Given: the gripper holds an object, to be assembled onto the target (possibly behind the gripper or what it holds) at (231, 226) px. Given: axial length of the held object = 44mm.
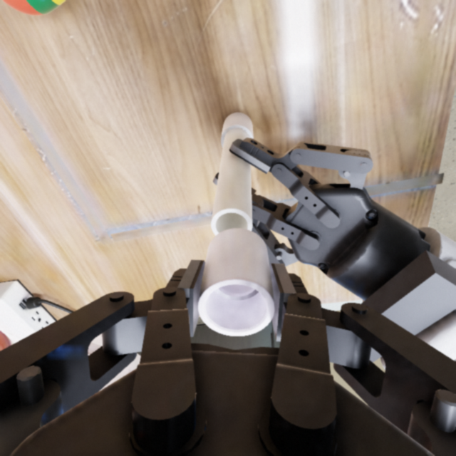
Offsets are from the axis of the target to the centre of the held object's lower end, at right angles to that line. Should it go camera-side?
No.

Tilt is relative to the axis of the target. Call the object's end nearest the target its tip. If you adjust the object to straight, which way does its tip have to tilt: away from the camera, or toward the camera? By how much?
Toward the camera, 8 degrees

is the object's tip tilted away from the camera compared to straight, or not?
yes

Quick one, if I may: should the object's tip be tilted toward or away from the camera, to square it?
Toward

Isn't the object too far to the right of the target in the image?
Yes

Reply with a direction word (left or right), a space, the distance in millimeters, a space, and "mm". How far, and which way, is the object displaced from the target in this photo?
right 4.4 mm
